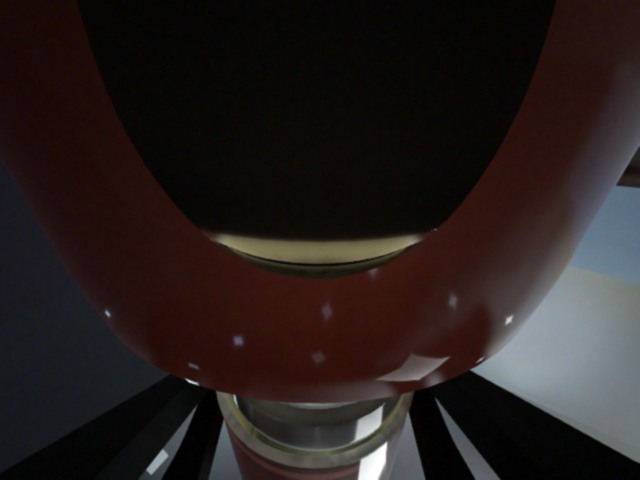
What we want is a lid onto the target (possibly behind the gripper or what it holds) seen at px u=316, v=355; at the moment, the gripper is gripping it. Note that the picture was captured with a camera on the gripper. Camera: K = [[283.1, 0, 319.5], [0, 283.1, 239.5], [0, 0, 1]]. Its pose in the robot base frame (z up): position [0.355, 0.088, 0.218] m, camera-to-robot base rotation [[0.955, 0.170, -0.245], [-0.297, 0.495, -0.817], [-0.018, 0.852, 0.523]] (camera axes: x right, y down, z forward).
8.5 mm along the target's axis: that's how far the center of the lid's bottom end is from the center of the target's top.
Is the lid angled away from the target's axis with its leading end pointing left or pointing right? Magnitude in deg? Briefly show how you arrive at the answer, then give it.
Leading end at (315,355)
10 mm back along its center line: (315,375)
If it were straight, that would be at (315,373)
The difference has a component of 0.3 px right
At about 2.84 px/mm, that's 0.3 / 2.84 = 0.1 mm
Its back end leans asin(0.1 / 10) = 1° that way, so its leading end points left
Answer: Left, 1 degree
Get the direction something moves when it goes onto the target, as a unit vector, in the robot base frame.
[0.00, 0.00, -1.00]
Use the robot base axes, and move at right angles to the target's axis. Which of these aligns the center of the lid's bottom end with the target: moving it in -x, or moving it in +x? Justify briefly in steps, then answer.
Move right ≈ 0.4 mm, along [0.96, -0.29, 0.00]
Move away from the camera ≈ -6.3 mm, along [-0.29, -0.96, 0.00]
x: 0.4 × 0.96 + -6.3 × -0.29 = 2.2 mm
Answer: +x
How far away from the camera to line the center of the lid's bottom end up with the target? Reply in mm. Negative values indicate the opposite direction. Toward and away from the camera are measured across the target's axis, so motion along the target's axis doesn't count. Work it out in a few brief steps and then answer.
Leading end at (315,355), target at (316,355)
Gap along the axis ≈ 8.5 mm
Pushed straight on, it lands at (315,338)
Its miss has a component of 17.1 px away from the camera
Scale that way ≈ 2.72 px/mm
Offset = 17.1 / 2.72 = 6.3 mm
Answer: -6.3
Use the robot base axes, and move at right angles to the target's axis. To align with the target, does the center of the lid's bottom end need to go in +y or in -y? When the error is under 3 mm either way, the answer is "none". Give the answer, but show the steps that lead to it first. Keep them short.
Move right ≈ 0.4 mm, along [0.96, -0.29, 0.00]
Move away from the camera ≈ -6.3 mm, along [-0.29, -0.96, 0.00]
y: 0.4 × -0.29 + -6.3 × -0.96 = 5.9 mm
Answer: +y
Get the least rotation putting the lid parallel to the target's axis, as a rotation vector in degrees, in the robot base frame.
[3, -2, 0]
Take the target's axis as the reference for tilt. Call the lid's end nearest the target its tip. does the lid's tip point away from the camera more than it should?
yes
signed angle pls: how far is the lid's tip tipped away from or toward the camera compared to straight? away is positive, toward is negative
+4°
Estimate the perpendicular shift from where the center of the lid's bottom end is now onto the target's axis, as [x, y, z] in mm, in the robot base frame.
[2.2, 5.9, 0.0]
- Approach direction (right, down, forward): [0.02, -0.85, -0.52]
